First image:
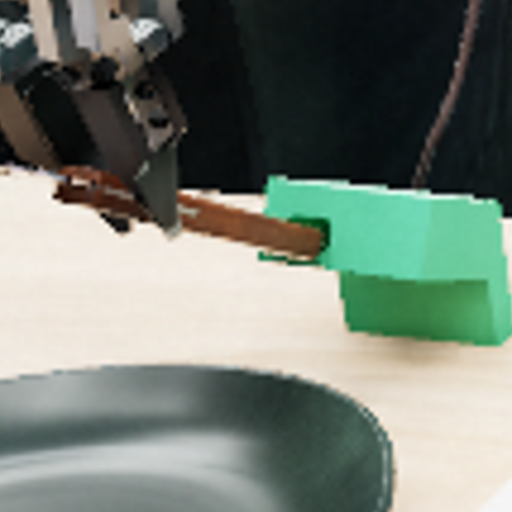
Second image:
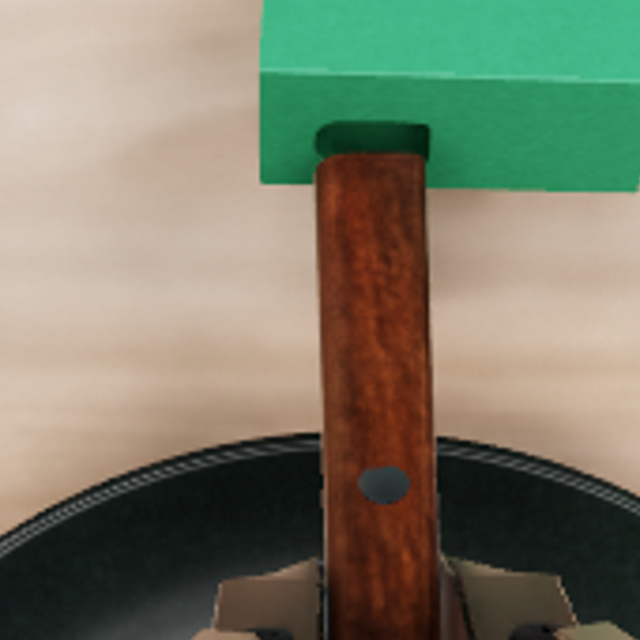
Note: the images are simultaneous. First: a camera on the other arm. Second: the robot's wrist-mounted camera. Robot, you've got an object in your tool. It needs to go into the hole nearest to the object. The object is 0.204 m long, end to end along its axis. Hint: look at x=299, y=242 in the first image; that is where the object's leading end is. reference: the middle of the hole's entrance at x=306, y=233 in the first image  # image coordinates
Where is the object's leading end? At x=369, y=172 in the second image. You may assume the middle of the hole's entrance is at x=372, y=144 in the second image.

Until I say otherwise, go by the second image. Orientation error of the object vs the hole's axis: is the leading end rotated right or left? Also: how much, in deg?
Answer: 1.3 degrees left
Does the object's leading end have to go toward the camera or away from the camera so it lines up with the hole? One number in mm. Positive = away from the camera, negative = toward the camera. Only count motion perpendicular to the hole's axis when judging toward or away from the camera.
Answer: -3.4
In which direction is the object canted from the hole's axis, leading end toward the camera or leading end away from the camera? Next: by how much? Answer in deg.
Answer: 8.8 degrees away
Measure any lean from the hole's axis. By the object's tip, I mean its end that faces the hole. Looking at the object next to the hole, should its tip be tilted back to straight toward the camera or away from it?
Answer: Its tip should be tilted back toward the camera.
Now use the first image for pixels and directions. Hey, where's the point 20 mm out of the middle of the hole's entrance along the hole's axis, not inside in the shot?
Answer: x=265, y=232
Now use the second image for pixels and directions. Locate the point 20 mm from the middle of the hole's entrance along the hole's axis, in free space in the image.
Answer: x=372, y=254
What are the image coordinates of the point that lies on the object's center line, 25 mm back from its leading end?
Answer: x=373, y=296
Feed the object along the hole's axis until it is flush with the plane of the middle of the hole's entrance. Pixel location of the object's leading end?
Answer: x=369, y=157
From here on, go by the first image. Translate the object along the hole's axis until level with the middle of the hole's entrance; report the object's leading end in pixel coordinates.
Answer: x=304, y=243
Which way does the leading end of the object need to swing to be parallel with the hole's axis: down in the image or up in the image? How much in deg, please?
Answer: 8.8 degrees up
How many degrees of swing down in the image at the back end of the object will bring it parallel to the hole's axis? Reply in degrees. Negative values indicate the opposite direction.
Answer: 8.8
